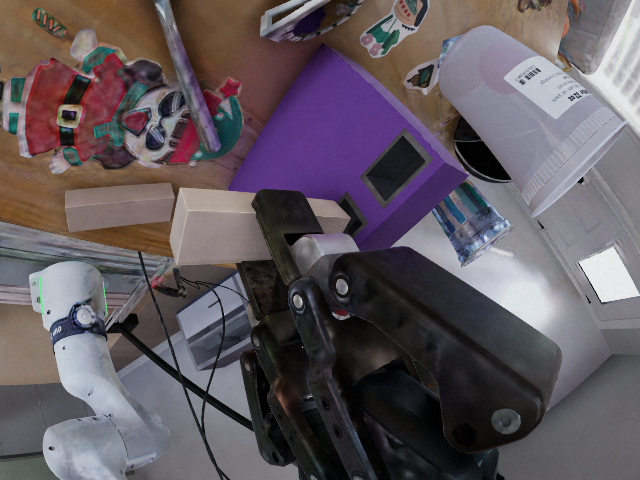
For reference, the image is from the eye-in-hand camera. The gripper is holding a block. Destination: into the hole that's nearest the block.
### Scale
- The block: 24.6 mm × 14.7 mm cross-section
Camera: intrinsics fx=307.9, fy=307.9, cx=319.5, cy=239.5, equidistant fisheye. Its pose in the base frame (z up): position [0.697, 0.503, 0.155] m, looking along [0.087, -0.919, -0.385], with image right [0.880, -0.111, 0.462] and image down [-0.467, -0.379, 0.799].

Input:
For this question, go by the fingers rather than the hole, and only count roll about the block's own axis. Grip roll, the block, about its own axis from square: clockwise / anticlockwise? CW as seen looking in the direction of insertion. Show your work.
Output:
Across its leading end, its midline runs from [321, 248] to [342, 208]
Square in the fingers, that would run from [318, 243] to [345, 213]
So it's rolled about 15° anticlockwise
So: anticlockwise
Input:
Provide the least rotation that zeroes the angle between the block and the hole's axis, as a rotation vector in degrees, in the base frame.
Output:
[4, 4, -4]
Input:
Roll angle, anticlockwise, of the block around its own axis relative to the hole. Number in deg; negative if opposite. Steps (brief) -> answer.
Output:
Across its leading end, its midline runs from [321, 248] to [342, 208]
Matched to the hole, that would run from [318, 244] to [345, 213]
So it's rolled about 14° anticlockwise
So: 14
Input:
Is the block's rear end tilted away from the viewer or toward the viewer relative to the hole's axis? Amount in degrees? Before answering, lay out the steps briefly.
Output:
If it were straight, the block would be seen about 41° from end-on
It's seen about 47° from end-on
Its rear end leans 47 - 41 = 6° away from the viewer, so its leading end points toward the viewer
So: 6° away
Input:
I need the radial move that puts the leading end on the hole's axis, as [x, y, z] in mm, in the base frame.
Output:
[-0.7, -0.7, -1.7]
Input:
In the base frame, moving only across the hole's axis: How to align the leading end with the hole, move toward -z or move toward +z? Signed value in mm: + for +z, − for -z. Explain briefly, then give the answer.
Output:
Move toward the bottom of the picture ≈ -0.8 mm, along [-0.45, -0.41, 0.79]
Move away from the viewer ≈ 1.8 mm, along [-0.58, -0.54, -0.61]
z: -0.8 × 0.79 + 1.8 × -0.61 = -1.7 mm
So: -1.7
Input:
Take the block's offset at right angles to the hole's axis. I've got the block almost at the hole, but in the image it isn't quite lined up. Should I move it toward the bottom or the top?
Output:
top
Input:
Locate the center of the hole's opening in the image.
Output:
[337, 227]
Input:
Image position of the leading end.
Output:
[331, 229]
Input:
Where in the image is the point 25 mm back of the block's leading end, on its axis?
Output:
[289, 228]
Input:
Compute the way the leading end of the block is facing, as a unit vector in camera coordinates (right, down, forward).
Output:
[0.76, -0.01, 0.66]
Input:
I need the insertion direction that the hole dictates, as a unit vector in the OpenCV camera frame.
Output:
[0.68, -0.04, 0.73]
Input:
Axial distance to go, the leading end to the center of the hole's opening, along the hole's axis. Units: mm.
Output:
6.9 mm
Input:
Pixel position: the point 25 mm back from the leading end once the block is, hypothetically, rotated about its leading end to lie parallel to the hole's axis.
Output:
[293, 230]
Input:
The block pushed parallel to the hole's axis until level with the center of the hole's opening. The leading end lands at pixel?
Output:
[340, 229]
